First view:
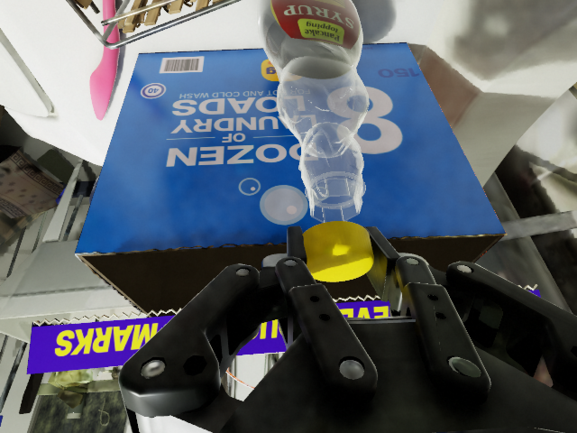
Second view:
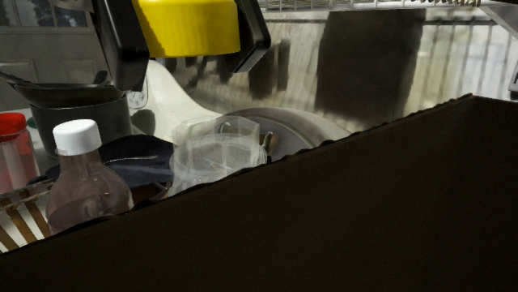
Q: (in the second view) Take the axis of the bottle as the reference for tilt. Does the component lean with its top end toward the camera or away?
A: away

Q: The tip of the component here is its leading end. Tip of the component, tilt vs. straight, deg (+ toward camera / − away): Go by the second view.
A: 3°

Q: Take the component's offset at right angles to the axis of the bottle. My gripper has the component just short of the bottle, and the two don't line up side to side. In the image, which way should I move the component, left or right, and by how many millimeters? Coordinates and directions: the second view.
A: Right, 8.6 mm

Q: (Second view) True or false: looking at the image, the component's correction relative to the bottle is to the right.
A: True

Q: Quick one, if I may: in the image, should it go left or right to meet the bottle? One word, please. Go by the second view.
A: right

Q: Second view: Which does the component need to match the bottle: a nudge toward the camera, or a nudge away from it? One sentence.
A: It needs a nudge toward the camera.

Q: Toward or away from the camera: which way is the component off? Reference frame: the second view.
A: Away from the camera

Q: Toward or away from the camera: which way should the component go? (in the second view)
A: Toward the camera

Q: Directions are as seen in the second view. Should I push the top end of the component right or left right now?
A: Right

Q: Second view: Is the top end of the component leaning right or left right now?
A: Left
